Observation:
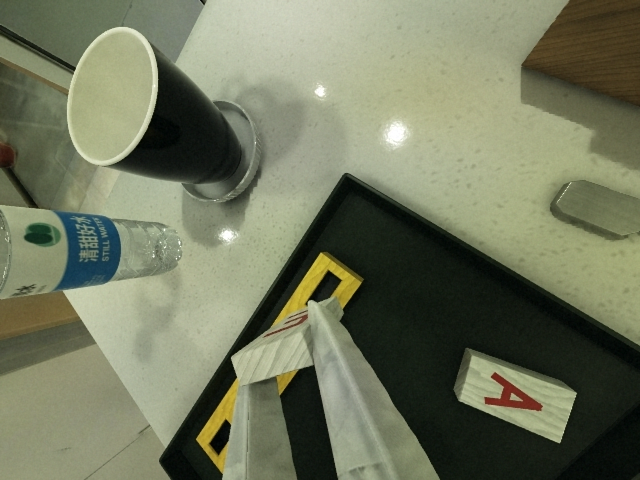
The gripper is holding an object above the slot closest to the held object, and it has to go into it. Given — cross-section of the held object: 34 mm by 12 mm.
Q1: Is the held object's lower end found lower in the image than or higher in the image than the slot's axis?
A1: Lower
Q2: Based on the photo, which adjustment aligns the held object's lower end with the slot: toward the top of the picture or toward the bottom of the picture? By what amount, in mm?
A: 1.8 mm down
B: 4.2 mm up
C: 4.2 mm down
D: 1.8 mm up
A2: B
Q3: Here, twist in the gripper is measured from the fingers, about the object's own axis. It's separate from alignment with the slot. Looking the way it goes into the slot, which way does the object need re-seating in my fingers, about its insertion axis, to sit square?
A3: Counterclockwise
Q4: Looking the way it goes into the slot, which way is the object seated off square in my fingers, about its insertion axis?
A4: Clockwise
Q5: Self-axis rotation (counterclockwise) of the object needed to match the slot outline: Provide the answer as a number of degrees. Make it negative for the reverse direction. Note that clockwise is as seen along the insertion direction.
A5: 31
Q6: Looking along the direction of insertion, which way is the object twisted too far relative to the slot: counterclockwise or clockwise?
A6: clockwise
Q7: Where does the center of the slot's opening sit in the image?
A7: [322, 292]
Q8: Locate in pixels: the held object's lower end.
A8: [316, 313]
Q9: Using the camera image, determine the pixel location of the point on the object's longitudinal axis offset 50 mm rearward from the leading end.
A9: [276, 353]
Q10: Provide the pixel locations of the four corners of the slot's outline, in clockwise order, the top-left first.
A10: [328, 269], [342, 280], [317, 315], [303, 304]
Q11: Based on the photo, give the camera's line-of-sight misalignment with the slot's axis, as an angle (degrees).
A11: 21°
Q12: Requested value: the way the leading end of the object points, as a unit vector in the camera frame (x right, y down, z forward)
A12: [0.30, 0.02, 0.95]
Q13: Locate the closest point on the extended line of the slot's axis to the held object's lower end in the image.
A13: [305, 305]
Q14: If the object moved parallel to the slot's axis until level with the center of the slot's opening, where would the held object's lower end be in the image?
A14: [331, 298]
